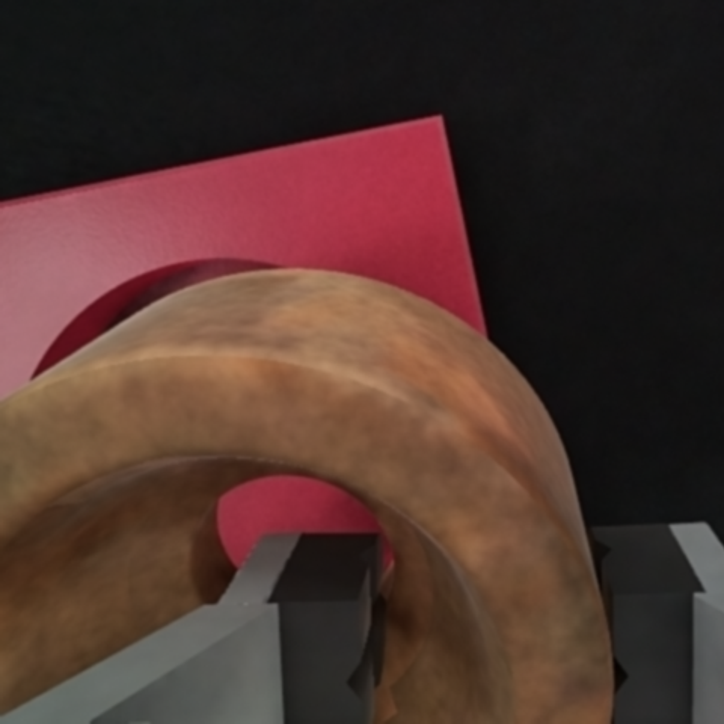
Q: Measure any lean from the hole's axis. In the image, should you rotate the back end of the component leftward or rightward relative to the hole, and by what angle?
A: Rightward, 2°
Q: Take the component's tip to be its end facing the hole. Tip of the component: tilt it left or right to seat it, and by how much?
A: Left by 2°
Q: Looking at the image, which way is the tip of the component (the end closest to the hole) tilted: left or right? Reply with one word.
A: right
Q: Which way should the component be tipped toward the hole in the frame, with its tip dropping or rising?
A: dropping
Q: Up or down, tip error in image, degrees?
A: Up 12°
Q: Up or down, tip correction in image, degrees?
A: Down 12°
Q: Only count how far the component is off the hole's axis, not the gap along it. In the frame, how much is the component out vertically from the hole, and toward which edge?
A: 1.2 mm, toward the top edge
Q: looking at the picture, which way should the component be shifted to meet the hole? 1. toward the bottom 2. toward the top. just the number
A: 1
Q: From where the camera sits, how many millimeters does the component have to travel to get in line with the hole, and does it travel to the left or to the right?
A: 23.1 mm, to the left
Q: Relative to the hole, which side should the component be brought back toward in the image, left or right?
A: Left
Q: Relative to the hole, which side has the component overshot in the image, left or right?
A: Right
